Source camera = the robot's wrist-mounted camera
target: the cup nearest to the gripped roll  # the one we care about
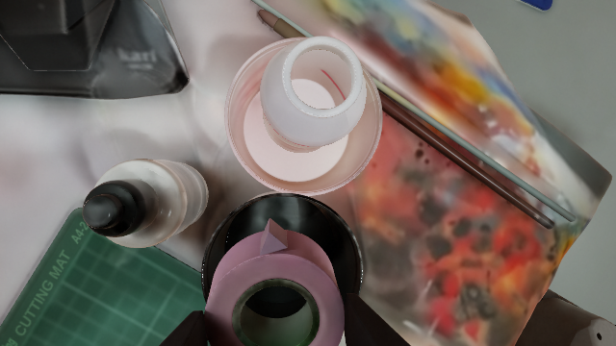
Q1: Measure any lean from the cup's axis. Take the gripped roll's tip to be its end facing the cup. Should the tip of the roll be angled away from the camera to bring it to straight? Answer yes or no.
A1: yes
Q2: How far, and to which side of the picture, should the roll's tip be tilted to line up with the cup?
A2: 2° to the left
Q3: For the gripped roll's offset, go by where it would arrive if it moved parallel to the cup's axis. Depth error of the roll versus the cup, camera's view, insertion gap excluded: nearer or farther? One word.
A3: nearer
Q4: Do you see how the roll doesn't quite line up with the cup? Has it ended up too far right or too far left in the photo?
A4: It's ended up too far left.
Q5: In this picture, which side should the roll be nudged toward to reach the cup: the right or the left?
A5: It should be nudged toward the right.
